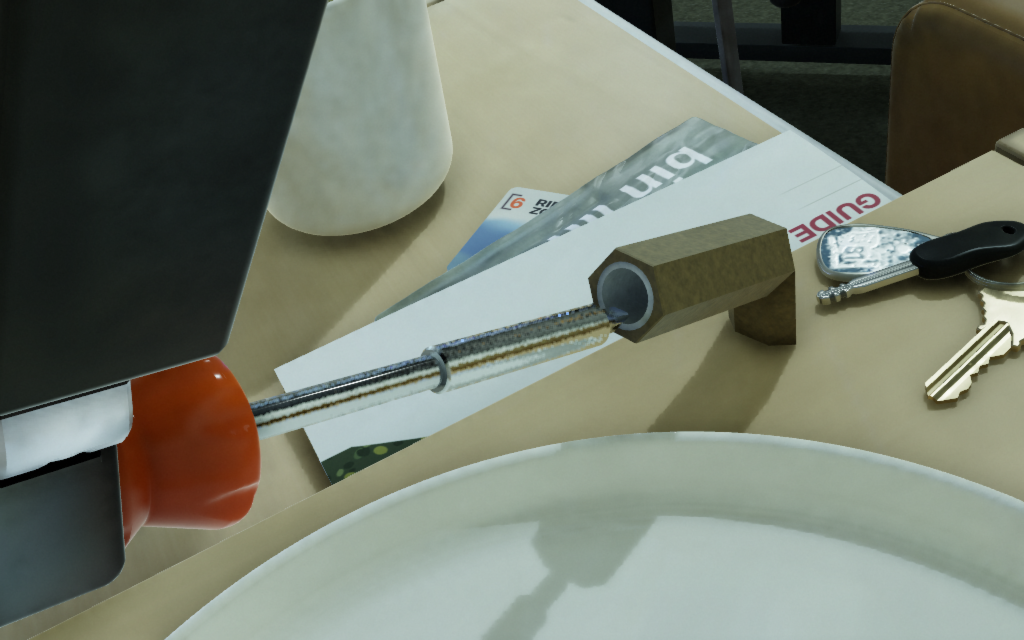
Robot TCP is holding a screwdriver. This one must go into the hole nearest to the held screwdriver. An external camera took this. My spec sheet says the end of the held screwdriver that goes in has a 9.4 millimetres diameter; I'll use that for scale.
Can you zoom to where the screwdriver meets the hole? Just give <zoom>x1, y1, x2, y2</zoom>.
<zoom>540, 210, 700, 370</zoom>
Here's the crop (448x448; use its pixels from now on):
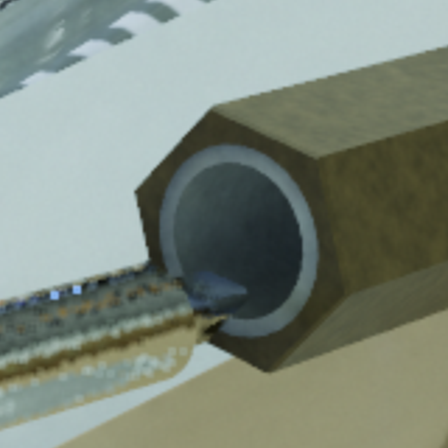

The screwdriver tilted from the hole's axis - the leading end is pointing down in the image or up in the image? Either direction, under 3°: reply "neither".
neither

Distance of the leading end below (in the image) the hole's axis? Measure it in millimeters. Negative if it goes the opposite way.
+4.4

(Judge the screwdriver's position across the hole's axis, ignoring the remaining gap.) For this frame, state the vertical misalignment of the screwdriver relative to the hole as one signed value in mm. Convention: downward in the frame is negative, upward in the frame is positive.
-4.4 mm

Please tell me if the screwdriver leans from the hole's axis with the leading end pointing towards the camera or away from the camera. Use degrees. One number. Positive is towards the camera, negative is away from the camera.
+3

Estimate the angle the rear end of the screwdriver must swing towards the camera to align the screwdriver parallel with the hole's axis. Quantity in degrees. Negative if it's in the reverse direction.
+3
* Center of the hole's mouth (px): (237, 241)
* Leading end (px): (245, 295)
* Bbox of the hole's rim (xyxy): [173, 162, 302, 319]
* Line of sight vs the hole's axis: 38°
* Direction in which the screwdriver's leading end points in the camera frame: [0.72, -0.19, 0.67]
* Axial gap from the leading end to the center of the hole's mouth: 0.3 mm
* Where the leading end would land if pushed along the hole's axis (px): (247, 294)
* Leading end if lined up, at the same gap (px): (235, 241)
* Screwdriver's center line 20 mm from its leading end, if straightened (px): (89, 346)
